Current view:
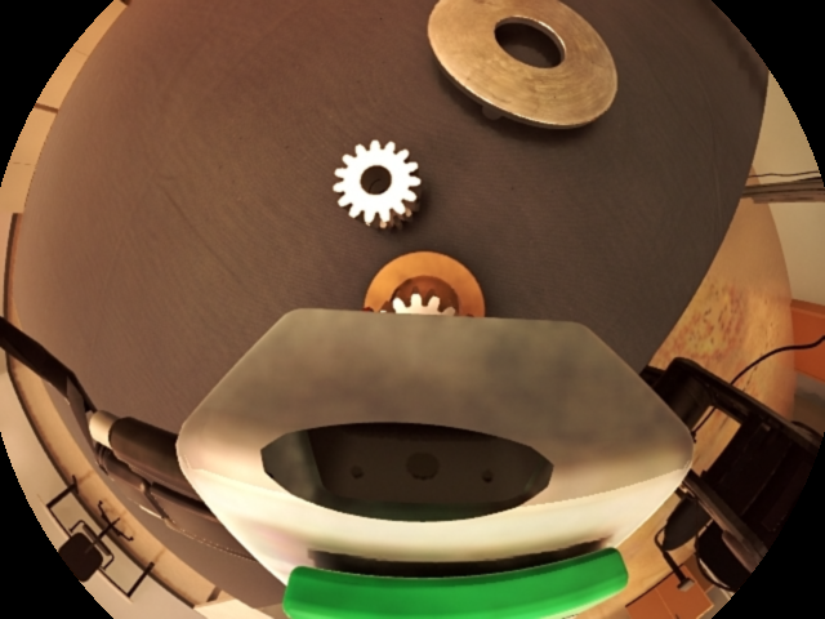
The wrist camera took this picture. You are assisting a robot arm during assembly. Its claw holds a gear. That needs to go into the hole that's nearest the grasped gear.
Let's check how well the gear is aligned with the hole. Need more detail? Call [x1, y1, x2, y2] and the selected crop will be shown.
[300, 240, 480, 420]
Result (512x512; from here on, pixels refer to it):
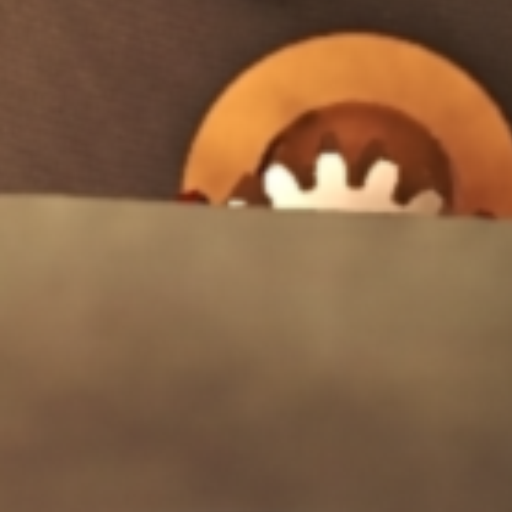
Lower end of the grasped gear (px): (336, 249)
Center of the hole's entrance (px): (355, 209)
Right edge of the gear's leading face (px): (455, 249)
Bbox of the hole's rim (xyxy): [247, 100, 464, 311]
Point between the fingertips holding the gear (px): (339, 229)
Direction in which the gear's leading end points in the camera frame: [0.01, -0.19, 0.98]

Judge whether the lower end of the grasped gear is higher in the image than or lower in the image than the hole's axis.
Lower

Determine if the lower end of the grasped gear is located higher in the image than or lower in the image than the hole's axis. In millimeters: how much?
Lower, 3 mm

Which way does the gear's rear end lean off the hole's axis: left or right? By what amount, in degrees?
Right, 1 degree
